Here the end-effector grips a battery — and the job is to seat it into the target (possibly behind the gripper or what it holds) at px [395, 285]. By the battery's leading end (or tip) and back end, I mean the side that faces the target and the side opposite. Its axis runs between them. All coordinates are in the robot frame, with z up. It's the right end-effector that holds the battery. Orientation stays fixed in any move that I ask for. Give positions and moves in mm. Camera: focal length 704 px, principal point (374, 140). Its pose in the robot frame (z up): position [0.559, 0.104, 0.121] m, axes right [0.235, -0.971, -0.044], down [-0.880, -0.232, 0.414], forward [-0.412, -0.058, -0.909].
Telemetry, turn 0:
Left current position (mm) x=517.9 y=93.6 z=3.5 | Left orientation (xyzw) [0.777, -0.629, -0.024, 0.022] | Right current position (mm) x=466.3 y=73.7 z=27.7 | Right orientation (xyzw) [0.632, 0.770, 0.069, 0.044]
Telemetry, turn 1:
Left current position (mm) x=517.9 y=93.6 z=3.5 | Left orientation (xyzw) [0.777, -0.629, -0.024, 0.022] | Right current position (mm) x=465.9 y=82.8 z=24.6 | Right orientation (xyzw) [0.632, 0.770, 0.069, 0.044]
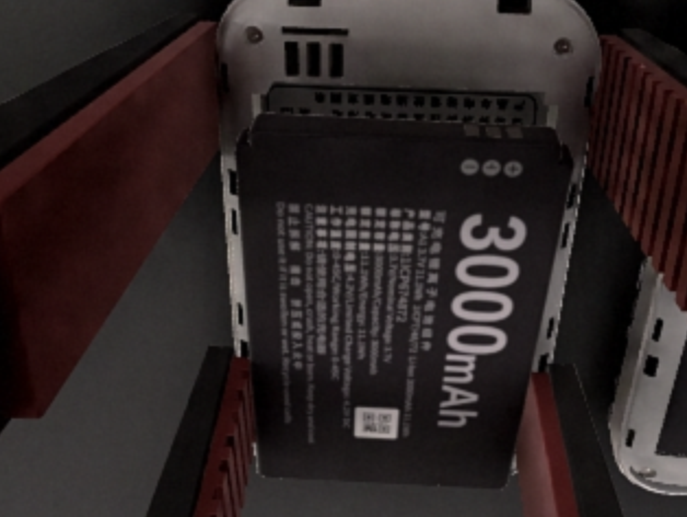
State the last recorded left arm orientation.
[0.777, -0.629, -0.024, 0.022]
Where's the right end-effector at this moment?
x=465.9 y=82.8 z=24.6
